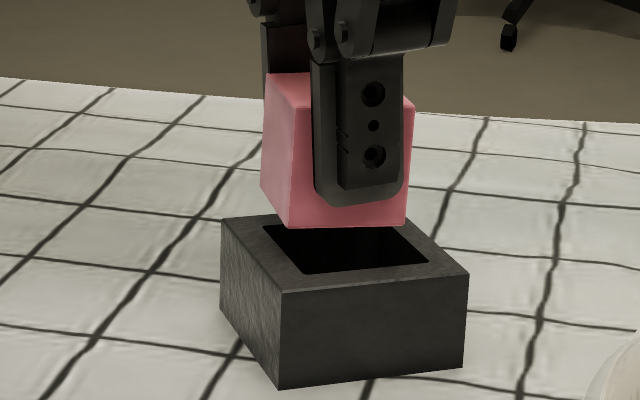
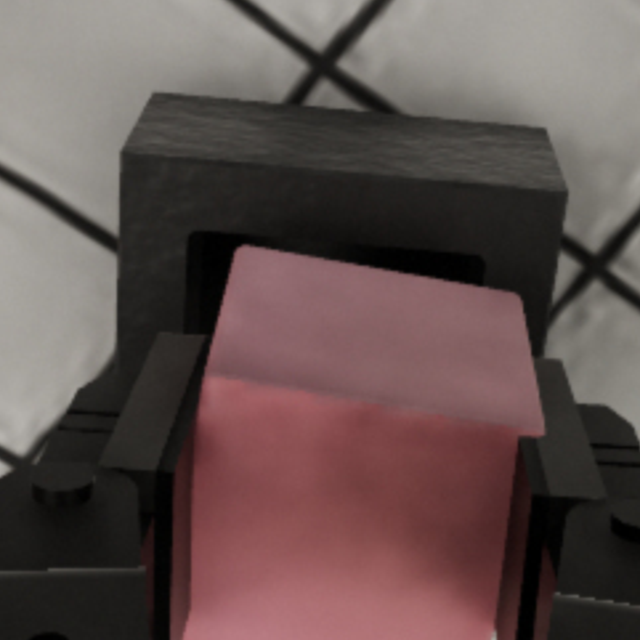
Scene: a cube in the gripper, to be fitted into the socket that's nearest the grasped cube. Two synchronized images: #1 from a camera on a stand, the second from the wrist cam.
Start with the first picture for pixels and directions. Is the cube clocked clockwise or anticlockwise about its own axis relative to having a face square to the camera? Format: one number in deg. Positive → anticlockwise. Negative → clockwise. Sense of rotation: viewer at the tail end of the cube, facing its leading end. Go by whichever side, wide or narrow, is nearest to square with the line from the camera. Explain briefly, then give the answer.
Across its leading end, its midline runs from [271, 207] to [387, 205]
Square to the camera, that would run from [270, 202] to [390, 211]
So it's rolled about 16° anticlockwise
Final answer: 16

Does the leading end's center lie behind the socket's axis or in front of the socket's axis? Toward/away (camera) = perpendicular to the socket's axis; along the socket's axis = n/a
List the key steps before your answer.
The first picture: leading end at [330, 206], socket at [343, 243]
The second picture: leading end at [355, 388], socket at [326, 373]
Let g be the gap along the axis, d the offset away from the first picture's camera, and s the offset to the right in the first picture
s ≈ -4.1 mm
In the first picture it looks 9.7 mm out along the axis: 0.93 g + 0.36 d = 9.7
In the second picture it looks 3.6 mm across the axis (right is positive): 0.93 d - 0.37 s = 3.6
Solving: g = 9.6 mm, d = 2.2 mm
Final answer: Behind

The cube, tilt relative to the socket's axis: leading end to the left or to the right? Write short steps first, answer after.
Leading end at [330, 206]
10 mm back along its center line: [332, 170]
If it were straight, that would be at [331, 170]
The difference has a component of 1.1 px to the right
At about 3.8 px/mm, that's 1.1 / 3.8 = 0.3 mm
Its tail end leans asin(0.3 / 10) = 2° that way, so its leading end points to the left
Final answer: Left
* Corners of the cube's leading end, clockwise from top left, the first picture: [258, 187], [370, 185], [405, 227], [285, 230]
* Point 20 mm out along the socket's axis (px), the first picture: [347, 172]
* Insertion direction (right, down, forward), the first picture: [-0.04, 0.94, 0.34]
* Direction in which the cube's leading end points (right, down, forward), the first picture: [-0.07, 0.94, 0.33]
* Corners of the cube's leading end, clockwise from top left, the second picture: [237, 240], [523, 291], [464, 523], [198, 479]
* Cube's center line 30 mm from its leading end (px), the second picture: [348, 531]
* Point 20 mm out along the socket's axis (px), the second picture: [320, 451]
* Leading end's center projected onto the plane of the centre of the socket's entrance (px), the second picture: [357, 353]
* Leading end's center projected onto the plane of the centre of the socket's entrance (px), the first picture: [328, 240]

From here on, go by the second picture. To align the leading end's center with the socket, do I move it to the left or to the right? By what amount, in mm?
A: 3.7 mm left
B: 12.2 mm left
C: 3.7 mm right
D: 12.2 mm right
A
